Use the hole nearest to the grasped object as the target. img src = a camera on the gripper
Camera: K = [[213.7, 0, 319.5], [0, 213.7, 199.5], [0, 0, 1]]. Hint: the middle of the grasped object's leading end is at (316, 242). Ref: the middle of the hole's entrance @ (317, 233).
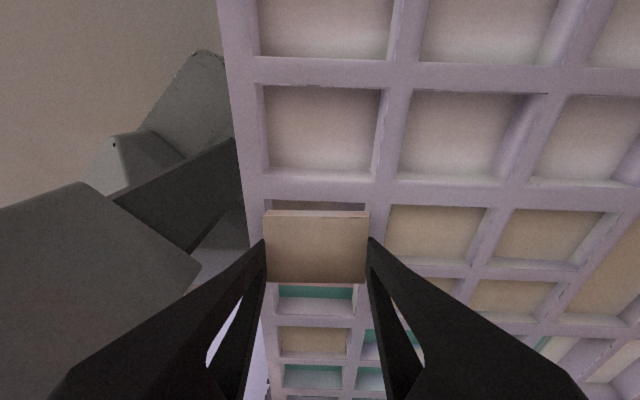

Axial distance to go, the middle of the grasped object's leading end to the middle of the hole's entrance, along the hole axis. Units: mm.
5 mm

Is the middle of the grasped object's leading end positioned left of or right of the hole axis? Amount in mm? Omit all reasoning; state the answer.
0 mm

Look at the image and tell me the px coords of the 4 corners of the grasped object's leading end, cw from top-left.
(267, 209), (366, 210), (362, 273), (270, 271)

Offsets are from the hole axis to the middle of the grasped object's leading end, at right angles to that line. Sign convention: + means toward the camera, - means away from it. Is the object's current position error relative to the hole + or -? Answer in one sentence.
The error is -.

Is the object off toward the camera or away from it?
away

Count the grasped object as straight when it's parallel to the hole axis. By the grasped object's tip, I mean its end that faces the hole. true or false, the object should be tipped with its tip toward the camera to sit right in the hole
true

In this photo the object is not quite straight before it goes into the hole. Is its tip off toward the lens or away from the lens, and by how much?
Away from the lens, 11°

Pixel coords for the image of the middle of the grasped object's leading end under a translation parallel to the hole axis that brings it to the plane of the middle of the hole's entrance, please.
(316, 237)

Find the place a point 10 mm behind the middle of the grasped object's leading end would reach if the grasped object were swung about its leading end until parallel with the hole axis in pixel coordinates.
(315, 254)

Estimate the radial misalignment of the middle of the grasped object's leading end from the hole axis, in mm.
2 mm
